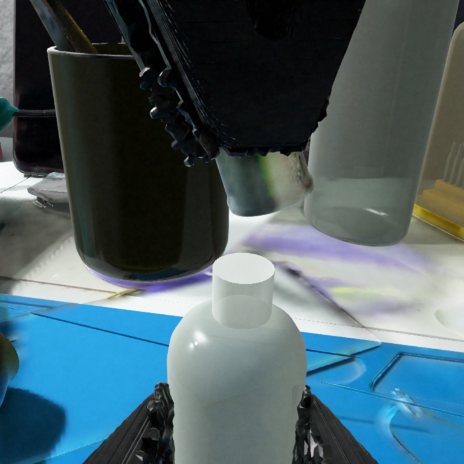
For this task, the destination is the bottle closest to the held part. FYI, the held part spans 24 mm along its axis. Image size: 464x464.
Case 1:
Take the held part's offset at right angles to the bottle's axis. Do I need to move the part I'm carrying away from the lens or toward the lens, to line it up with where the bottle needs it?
I need to move it toward the lens.
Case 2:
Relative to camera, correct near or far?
Near
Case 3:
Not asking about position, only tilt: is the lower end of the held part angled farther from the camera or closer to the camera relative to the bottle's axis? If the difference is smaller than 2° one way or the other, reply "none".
none
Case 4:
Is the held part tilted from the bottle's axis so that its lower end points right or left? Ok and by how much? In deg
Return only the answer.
19° right
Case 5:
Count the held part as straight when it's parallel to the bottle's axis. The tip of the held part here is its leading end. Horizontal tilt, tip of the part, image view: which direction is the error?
Right
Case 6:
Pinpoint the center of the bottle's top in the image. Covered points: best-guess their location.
(243, 267)
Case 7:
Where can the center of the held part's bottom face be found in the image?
(271, 196)
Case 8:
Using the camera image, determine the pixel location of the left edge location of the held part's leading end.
(229, 208)
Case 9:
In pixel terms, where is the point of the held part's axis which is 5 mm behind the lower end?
(263, 169)
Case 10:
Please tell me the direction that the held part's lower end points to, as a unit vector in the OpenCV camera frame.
[0.30, 0.87, 0.38]
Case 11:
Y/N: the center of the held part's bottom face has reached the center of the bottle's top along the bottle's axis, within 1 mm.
No
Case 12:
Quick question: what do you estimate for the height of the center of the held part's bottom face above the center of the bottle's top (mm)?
12.0
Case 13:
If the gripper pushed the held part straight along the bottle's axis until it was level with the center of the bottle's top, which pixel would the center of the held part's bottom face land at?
(267, 259)
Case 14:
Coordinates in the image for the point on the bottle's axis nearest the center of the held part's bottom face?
(246, 203)
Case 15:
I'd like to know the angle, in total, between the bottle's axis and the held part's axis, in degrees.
19
